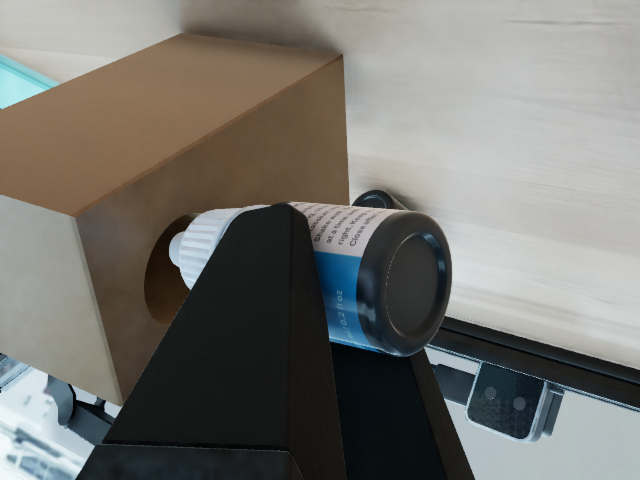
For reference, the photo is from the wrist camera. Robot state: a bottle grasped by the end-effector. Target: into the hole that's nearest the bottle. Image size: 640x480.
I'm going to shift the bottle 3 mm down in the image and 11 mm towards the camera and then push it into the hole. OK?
No. That move goes the wrong way. Tilt the bottle's rear end 5° down in the image and 13° away from the camera, pivoting on its leading end. Move the bottle 3 mm down in the image and 11 mm away from the camera. Then slide it straight in.
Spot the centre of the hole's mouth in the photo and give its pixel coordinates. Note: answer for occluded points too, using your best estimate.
(185, 270)
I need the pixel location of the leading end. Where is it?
(181, 249)
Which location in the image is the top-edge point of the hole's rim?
(204, 214)
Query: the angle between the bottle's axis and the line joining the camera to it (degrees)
40°
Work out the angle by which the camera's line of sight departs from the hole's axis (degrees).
53°
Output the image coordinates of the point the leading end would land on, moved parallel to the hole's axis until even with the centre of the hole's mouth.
(155, 241)
